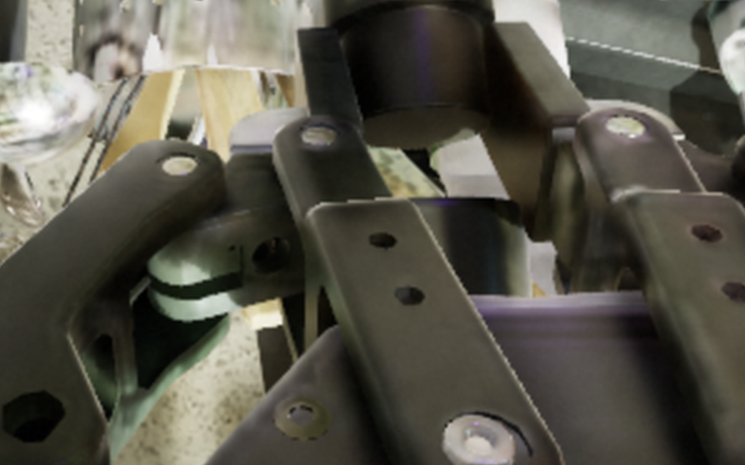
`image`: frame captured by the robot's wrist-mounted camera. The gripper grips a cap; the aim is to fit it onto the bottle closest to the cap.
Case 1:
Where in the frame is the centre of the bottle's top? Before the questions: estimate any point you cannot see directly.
x=418, y=129
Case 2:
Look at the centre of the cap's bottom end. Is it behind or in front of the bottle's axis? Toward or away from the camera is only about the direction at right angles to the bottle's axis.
In front
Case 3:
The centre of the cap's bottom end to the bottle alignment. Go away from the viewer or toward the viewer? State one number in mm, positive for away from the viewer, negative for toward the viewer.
5.7
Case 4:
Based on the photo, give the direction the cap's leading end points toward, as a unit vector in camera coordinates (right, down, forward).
[-0.01, -0.97, 0.23]
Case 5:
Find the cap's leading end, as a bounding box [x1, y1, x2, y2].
[334, 195, 522, 218]
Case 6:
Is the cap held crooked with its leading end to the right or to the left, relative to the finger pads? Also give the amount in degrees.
Unclear from this view: somewhere between 24° left and 16° right. A closer look or another angle would help.
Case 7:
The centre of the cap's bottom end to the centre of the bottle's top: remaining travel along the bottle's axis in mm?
15.2 mm
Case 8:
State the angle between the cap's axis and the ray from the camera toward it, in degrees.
83
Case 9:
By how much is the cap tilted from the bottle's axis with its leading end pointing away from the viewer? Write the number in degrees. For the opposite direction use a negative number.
-6
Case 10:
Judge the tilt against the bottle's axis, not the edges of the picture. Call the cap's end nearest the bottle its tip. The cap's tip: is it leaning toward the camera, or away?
toward
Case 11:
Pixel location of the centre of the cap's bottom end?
x=426, y=207
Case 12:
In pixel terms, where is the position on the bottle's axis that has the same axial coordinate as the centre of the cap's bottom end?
x=427, y=215
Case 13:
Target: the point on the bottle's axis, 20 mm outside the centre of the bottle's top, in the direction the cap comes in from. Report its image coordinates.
x=429, y=243
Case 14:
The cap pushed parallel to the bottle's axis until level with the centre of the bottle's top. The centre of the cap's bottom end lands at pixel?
x=417, y=119
